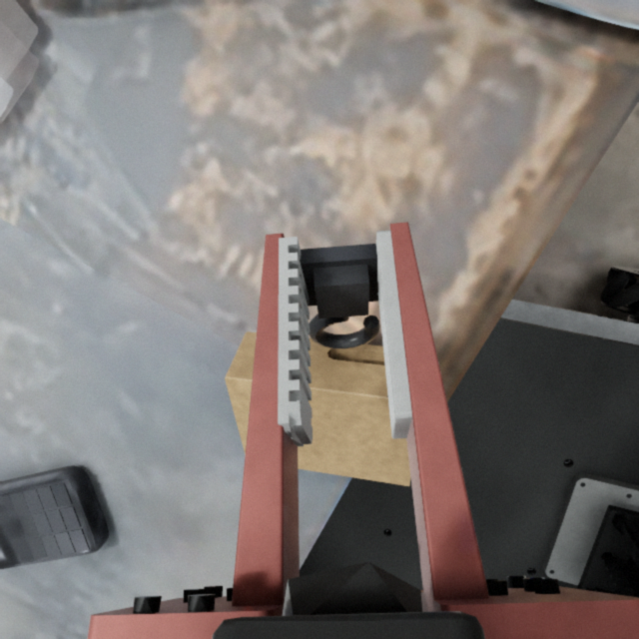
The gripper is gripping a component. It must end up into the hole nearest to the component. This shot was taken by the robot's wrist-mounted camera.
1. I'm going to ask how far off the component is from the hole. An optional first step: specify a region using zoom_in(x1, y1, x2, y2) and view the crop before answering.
zoom_in(190, 170, 460, 440)
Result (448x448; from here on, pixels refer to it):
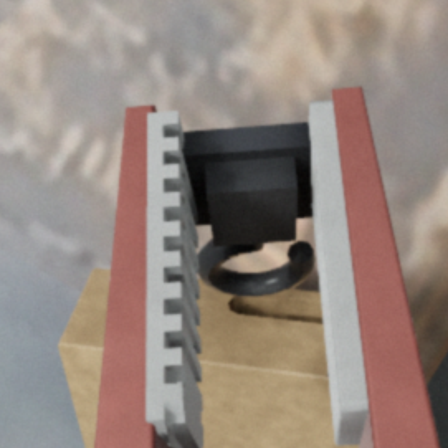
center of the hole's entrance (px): [284, 309]
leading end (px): [256, 290]
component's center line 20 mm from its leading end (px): [253, 233]
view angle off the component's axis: 27°
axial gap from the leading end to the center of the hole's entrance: 5.2 mm
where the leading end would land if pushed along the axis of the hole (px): [257, 310]
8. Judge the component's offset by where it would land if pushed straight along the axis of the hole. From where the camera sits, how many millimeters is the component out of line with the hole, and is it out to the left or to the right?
5.1 mm, to the left
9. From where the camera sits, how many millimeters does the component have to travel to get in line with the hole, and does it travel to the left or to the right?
5.1 mm, to the right
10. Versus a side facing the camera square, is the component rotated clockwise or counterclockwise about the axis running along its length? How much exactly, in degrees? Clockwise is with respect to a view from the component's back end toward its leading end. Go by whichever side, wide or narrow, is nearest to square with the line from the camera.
1° counterclockwise
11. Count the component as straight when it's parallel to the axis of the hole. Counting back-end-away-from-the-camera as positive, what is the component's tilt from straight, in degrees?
-19 degrees
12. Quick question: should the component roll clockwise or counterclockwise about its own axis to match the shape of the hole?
clockwise
